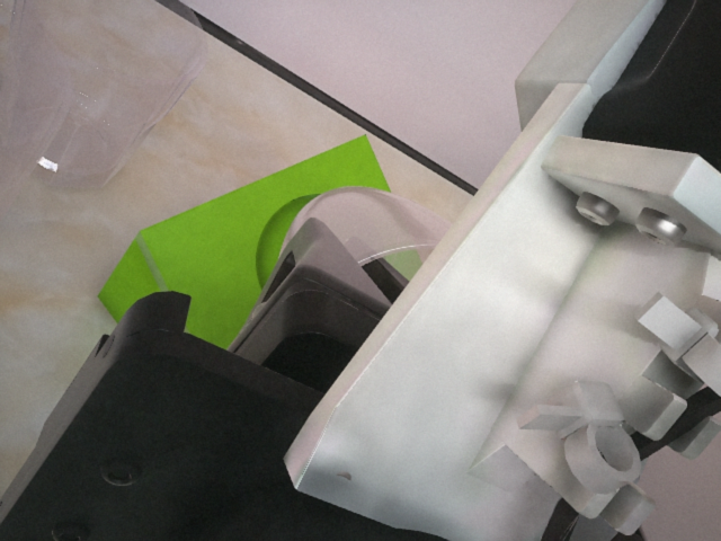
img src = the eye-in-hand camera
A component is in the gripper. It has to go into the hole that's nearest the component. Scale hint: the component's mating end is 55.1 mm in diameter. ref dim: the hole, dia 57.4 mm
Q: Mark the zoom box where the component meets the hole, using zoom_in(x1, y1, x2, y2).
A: zoom_in(160, 50, 480, 370)
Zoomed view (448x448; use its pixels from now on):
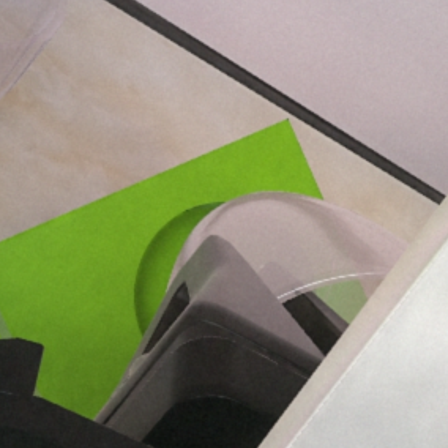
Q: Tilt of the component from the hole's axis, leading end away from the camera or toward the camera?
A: Away
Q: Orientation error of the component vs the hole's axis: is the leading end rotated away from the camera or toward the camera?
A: Away
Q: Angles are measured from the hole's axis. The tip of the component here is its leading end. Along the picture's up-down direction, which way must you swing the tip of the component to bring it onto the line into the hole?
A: Downward
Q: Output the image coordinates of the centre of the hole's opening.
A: (228, 297)
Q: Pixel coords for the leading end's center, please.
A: (263, 274)
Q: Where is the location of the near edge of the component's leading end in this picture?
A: (174, 282)
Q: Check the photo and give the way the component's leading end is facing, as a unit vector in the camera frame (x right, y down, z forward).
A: [-0.23, -0.43, 0.87]
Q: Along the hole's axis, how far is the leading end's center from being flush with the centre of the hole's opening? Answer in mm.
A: 31.0 mm
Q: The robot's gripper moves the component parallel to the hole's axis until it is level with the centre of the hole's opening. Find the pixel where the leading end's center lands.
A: (227, 281)
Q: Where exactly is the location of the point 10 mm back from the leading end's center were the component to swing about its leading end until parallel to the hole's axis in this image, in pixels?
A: (276, 271)
